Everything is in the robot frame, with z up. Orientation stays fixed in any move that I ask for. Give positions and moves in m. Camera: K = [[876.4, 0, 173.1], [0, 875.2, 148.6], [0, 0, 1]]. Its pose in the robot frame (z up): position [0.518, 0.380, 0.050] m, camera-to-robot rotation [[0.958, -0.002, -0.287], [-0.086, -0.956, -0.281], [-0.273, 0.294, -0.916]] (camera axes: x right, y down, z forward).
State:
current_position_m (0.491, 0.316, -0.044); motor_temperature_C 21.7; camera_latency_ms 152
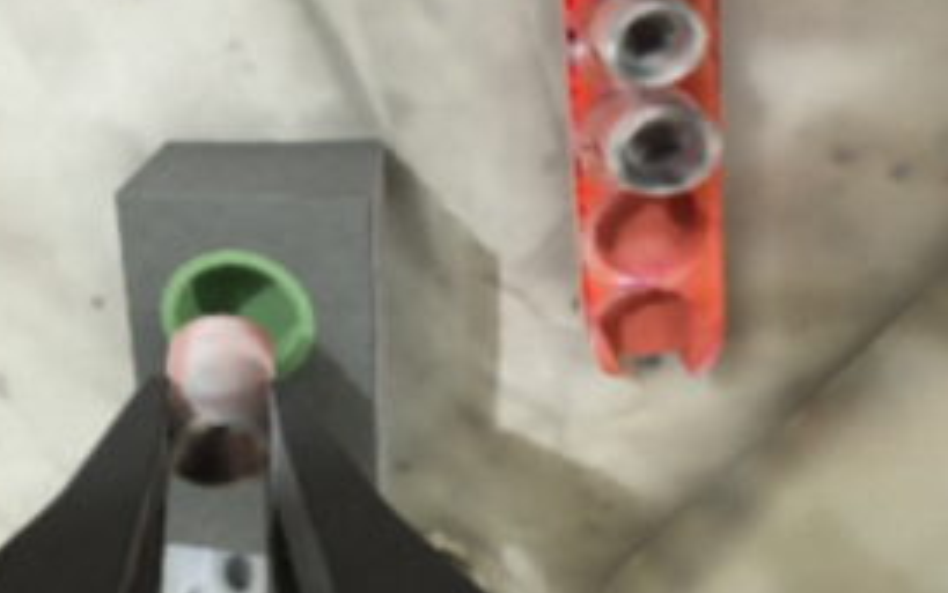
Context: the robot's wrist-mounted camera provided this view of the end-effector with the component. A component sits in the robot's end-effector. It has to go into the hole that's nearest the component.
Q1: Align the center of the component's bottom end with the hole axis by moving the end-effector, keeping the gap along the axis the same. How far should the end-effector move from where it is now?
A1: (0.000, 0.000, 0.000)

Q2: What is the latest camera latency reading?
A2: 152 ms
